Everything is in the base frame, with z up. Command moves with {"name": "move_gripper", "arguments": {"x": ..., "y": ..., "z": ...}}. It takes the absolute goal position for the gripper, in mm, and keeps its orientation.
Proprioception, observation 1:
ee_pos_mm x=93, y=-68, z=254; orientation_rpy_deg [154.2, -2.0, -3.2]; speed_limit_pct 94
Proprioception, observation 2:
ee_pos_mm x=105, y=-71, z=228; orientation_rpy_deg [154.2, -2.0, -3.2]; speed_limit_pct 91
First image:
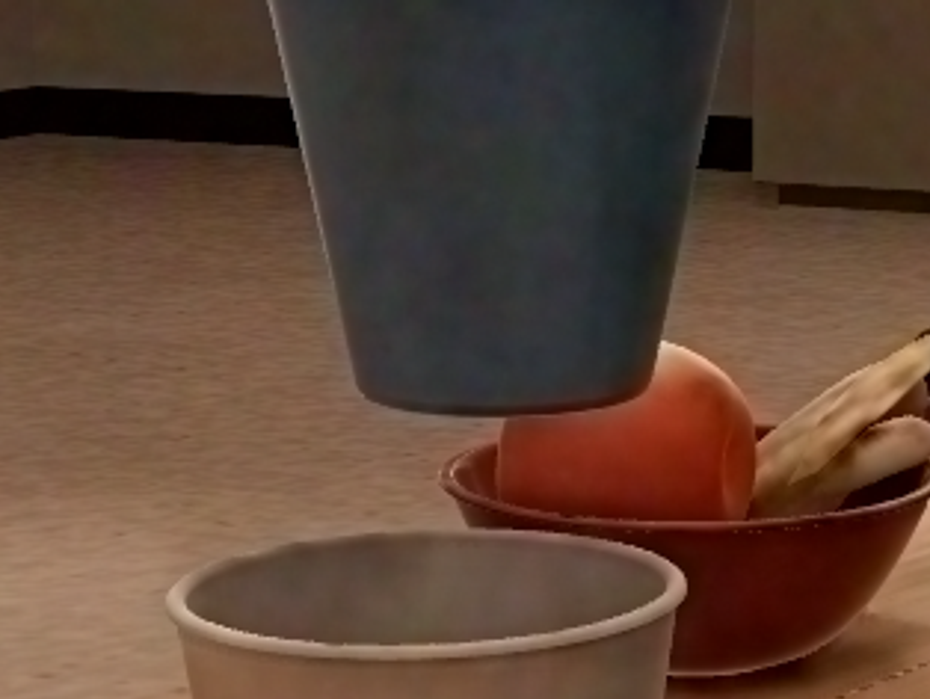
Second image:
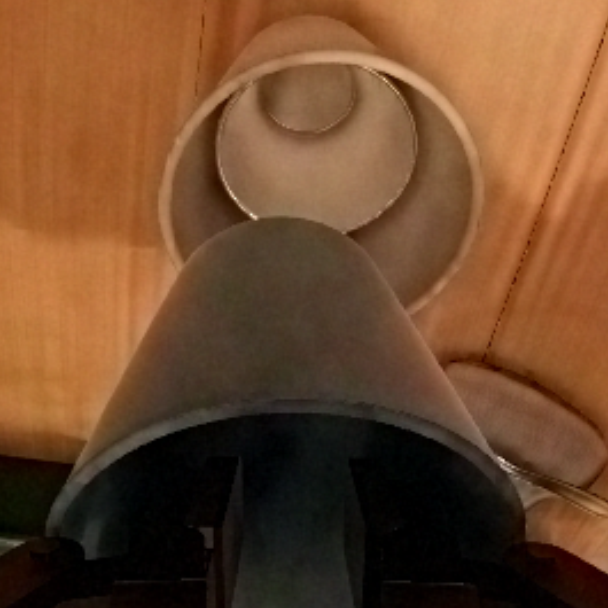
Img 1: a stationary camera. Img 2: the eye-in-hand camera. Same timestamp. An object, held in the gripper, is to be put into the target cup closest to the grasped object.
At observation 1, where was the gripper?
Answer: x=93, y=-68, z=254

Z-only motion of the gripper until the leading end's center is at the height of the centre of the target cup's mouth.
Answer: {"name": "move_gripper", "arguments": {"x": 105, "y": -71, "z": 194}}

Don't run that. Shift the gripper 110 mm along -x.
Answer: {"name": "move_gripper", "arguments": {"x": -5, "y": -71, "z": 228}}
